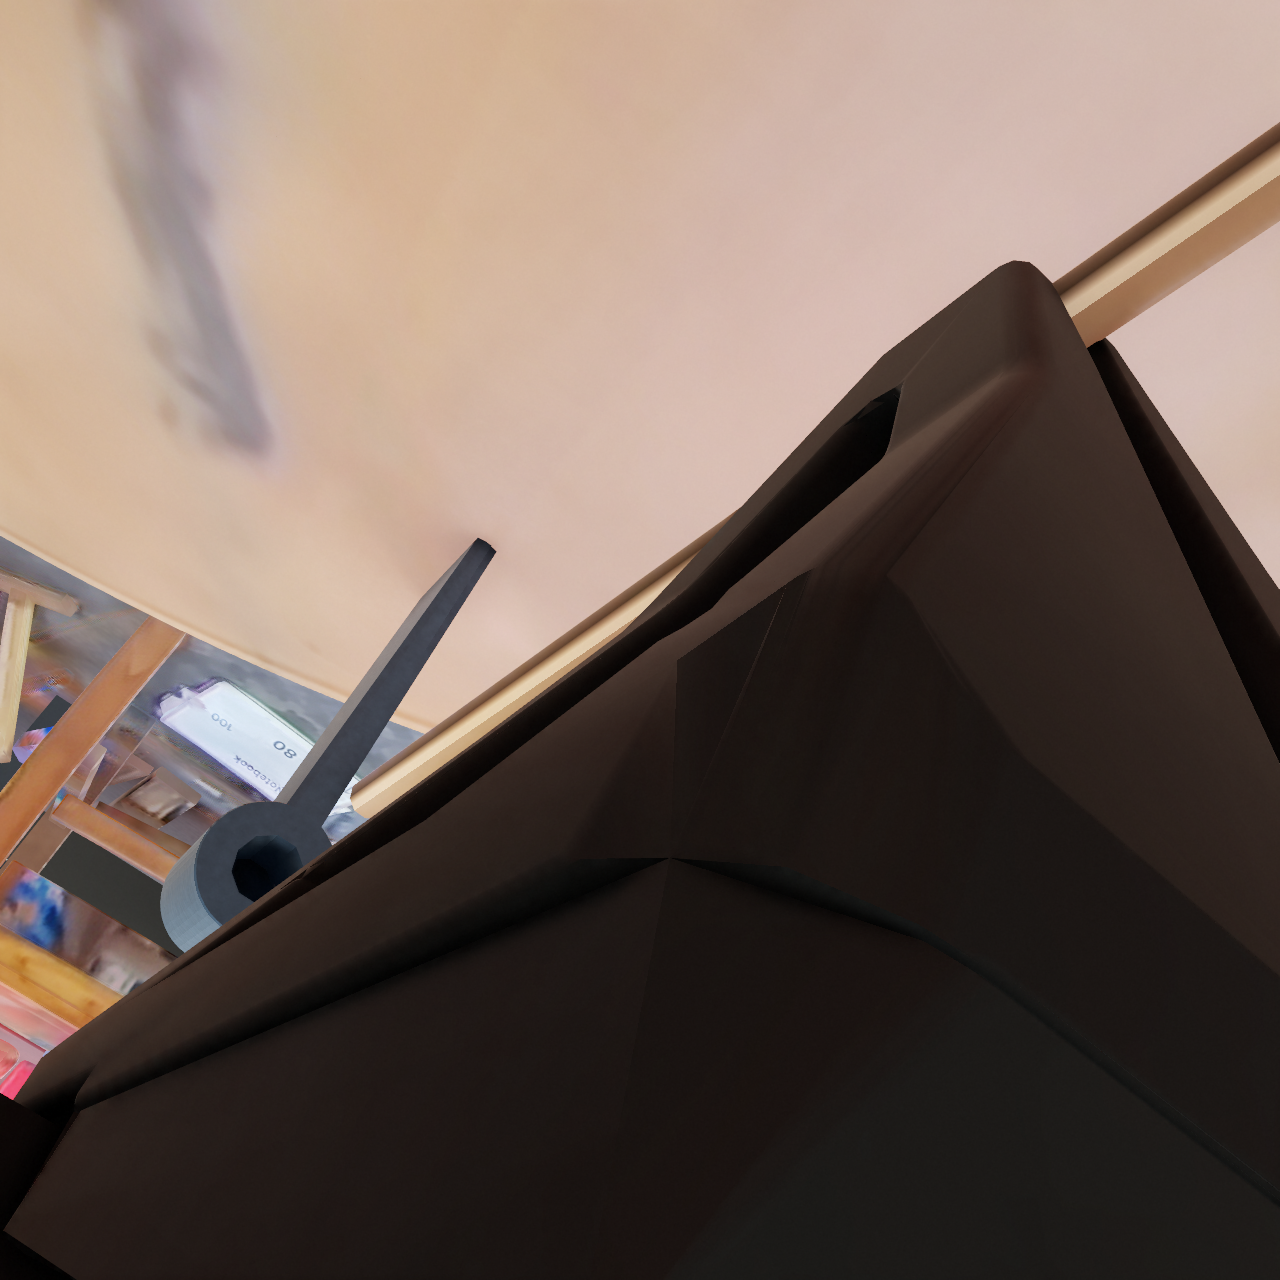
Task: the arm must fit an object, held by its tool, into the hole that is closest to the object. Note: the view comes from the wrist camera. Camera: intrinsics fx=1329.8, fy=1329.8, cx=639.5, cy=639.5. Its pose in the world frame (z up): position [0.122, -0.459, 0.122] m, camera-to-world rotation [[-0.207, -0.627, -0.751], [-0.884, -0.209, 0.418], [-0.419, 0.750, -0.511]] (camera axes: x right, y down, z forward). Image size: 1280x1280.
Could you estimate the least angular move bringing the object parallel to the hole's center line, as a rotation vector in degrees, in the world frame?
[-5, -6, 4]
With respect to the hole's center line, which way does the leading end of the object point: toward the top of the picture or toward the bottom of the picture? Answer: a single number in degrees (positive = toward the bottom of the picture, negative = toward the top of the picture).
+5
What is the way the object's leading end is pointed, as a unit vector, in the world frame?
[-0.67, 0.73, 0.13]
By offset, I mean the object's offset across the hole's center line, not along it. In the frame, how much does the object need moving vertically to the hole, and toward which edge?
5.6 mm, toward the bottom edge
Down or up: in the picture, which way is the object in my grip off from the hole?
up
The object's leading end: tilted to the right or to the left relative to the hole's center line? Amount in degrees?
7 degrees left
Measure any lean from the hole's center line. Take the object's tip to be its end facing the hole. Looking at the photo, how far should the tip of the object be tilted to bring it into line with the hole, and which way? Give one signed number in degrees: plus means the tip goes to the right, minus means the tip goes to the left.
7°
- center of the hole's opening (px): (268, 869)
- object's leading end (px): (366, 800)
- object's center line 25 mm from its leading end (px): (449, 743)
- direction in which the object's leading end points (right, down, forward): [-0.56, 0.37, 0.74]
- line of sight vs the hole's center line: 15 degrees
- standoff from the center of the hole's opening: 26.7 mm
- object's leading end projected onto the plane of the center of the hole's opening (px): (317, 837)
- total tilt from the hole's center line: 9 degrees
